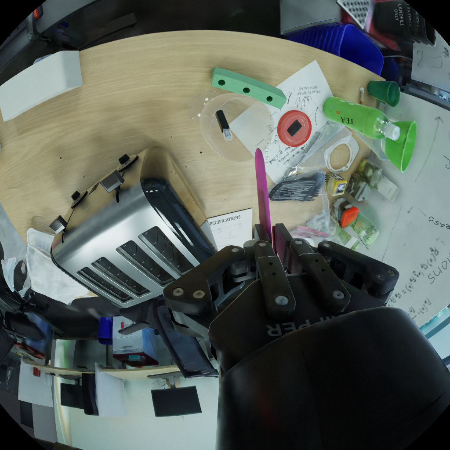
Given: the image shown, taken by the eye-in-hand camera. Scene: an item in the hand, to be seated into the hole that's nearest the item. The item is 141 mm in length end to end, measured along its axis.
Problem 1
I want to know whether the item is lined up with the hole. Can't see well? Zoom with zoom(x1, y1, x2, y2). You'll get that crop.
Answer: zoom(190, 50, 310, 170)
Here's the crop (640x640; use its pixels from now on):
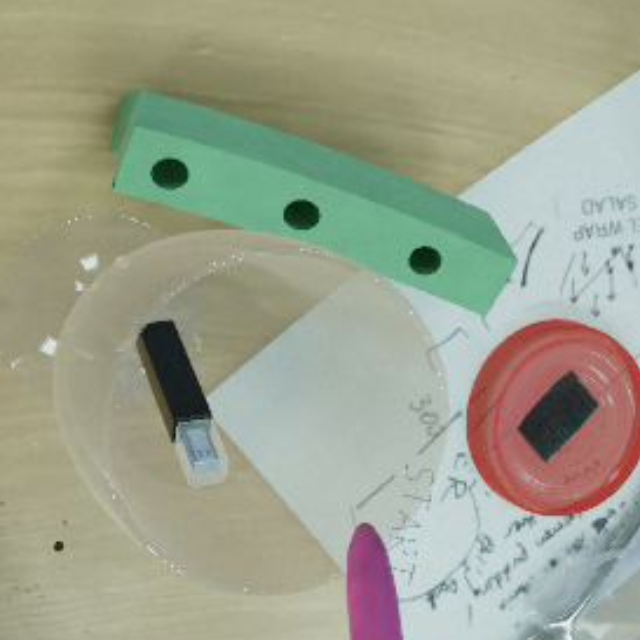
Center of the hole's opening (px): [301, 215]
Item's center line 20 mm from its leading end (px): [374, 604]
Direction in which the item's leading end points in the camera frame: [-0.01, -0.96, 0.29]
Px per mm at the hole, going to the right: 3.1
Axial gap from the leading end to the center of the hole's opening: 166.5 mm
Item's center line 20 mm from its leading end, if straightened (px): [376, 588]
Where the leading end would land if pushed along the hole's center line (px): [301, 221]
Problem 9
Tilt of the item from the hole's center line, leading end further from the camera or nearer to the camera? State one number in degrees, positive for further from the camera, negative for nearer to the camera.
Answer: -13.1
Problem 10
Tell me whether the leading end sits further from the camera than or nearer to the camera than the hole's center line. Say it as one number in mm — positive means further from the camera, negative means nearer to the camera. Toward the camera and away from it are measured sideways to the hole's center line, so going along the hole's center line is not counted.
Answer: 2.1
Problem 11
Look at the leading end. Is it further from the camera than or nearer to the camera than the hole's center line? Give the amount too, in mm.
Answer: Further, 2.1 mm
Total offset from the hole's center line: 2.2 mm
